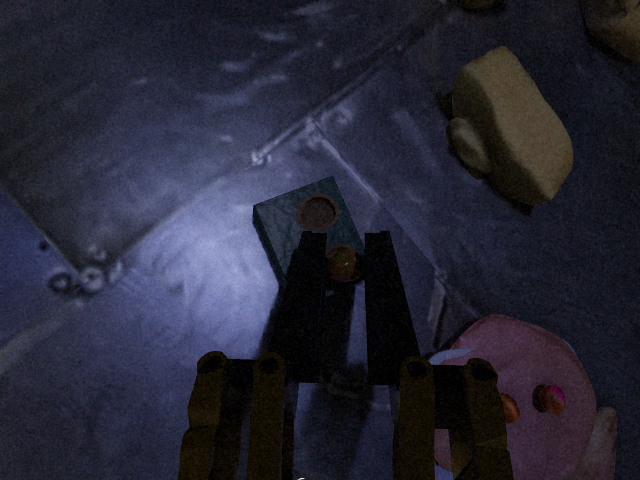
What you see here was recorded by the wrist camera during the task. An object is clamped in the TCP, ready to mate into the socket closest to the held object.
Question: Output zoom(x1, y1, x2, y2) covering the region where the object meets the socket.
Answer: zoom(270, 230, 380, 340)
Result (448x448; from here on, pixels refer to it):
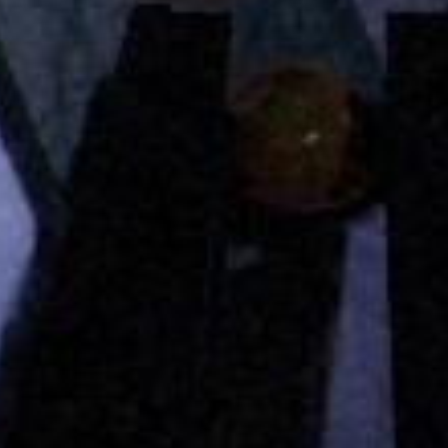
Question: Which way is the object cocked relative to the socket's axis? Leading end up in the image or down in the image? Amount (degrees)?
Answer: down, 13 degrees
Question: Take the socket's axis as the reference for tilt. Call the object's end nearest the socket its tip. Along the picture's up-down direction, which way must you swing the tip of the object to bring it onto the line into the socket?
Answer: Upward
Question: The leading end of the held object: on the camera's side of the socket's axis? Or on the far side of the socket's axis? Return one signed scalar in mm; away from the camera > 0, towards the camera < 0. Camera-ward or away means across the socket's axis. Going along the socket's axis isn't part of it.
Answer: -5.5
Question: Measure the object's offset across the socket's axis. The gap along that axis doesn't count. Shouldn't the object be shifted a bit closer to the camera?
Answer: No
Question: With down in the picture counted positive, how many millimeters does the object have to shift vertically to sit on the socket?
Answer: -2.9 mm
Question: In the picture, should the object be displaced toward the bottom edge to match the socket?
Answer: No
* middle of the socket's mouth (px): (285,135)
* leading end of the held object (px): (303,152)
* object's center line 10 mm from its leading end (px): (323,128)
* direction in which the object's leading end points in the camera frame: [-0.18, 0.36, 0.91]
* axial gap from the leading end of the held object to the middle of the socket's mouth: 25.6 mm
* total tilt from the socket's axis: 13 degrees
